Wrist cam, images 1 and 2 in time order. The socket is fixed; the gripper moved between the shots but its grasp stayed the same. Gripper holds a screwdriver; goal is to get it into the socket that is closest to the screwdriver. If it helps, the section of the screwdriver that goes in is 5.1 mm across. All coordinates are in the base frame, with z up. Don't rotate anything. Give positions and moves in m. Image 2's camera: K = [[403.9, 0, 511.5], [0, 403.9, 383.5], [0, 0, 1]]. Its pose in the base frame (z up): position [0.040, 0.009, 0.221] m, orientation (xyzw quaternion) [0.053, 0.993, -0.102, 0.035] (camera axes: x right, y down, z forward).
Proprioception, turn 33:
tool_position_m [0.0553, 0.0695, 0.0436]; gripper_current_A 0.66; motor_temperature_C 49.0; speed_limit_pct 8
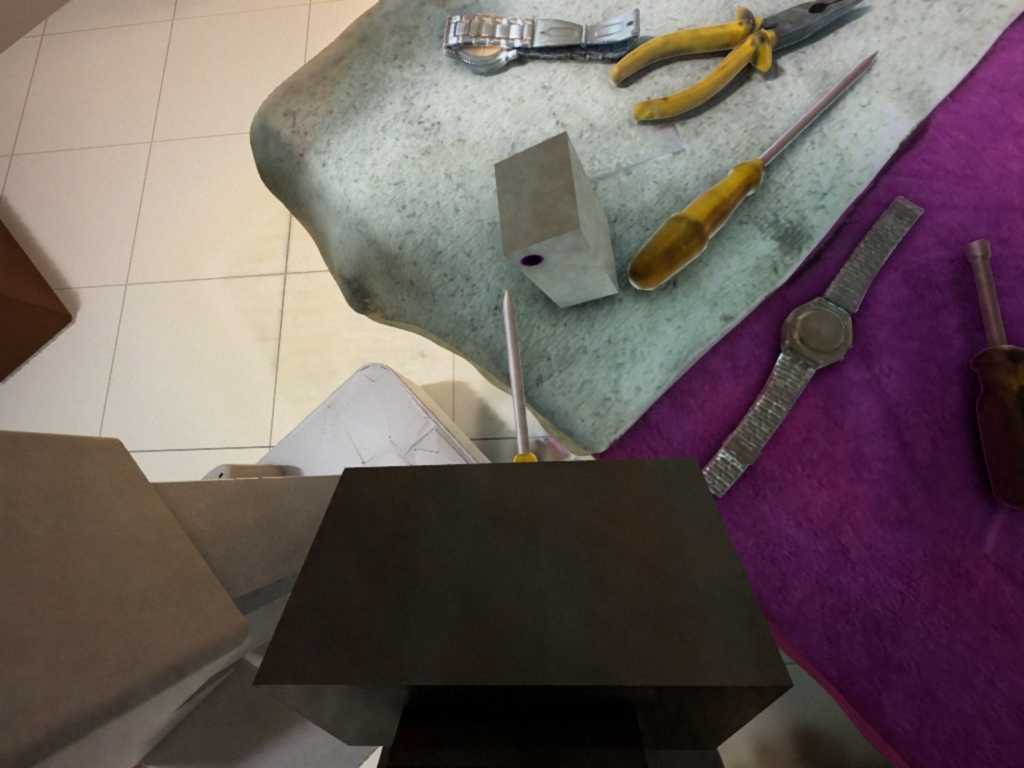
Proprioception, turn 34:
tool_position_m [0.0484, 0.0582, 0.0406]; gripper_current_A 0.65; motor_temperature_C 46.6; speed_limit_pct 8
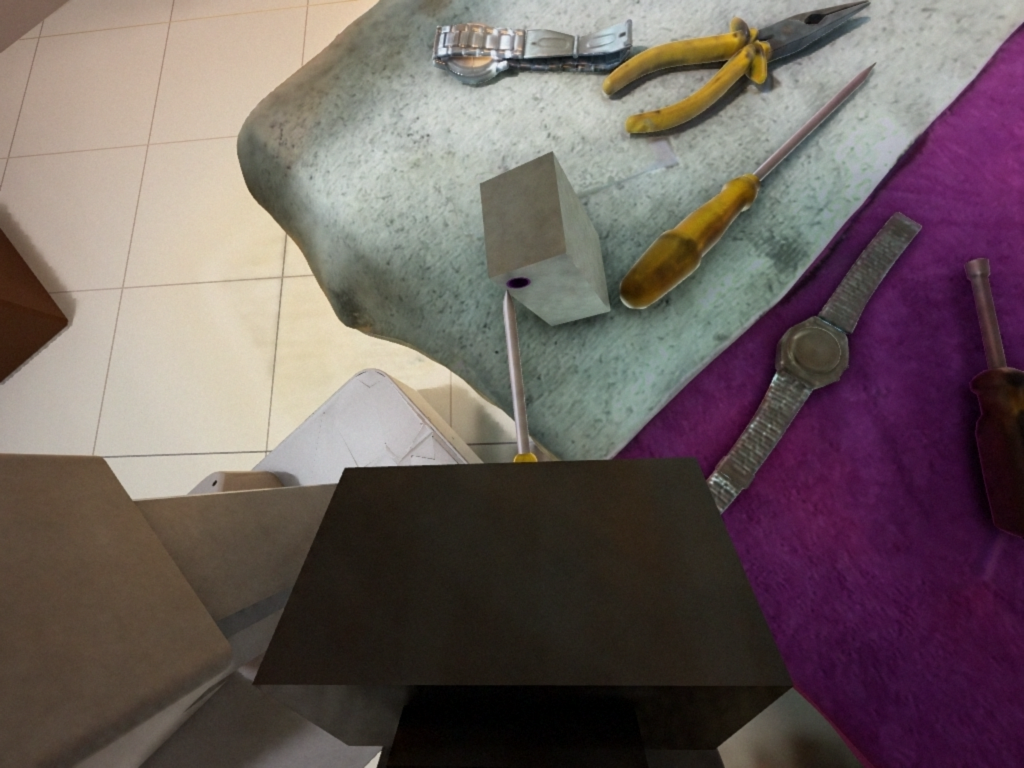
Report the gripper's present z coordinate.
0.0406
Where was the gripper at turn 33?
[0.0553, 0.0695, 0.0436]
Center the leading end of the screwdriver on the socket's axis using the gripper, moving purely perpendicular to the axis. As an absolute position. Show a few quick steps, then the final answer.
Now at [0.0484, 0.0582, 0.0406]
Move by [-0.0053, 0.0000, 0.0015]
x: 0.0484 - 0.0053 = 0.0431
y: 0.0582 + 0.0000 = 0.0582
z: 0.0406 + 0.0015 = 0.0421
So: [0.0431, 0.0582, 0.0421]
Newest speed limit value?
8%
